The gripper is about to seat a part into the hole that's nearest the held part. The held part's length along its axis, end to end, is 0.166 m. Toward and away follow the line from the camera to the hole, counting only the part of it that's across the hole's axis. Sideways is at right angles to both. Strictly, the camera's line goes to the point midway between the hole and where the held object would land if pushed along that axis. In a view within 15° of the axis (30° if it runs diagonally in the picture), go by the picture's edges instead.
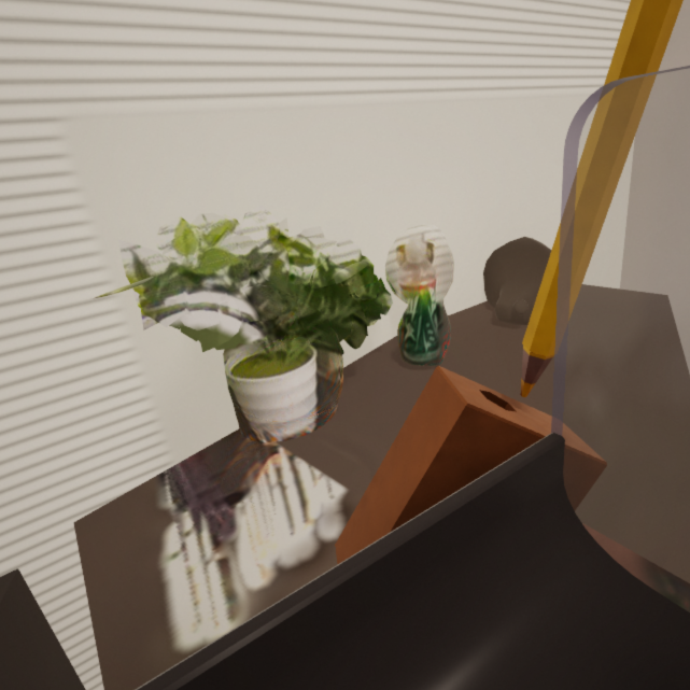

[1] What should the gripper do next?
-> Tilt the part's tail end 12° to the right and 18° further from the camera, pivoting on its leading end. Shift the part 0.41 cm to the left and 0.44 cm nearer to the camera. Then push it straight in.

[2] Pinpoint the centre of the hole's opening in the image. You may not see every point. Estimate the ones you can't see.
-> [497, 400]

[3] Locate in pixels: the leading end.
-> [523, 395]

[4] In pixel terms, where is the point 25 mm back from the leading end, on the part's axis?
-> [558, 291]

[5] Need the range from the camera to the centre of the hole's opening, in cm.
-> 10.8 cm

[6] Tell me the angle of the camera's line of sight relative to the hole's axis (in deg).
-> 78

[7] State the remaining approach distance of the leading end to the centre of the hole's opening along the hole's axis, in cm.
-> 0.31 cm

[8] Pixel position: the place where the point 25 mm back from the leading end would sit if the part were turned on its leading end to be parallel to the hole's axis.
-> [585, 297]

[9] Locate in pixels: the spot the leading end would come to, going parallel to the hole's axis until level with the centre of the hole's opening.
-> [516, 407]
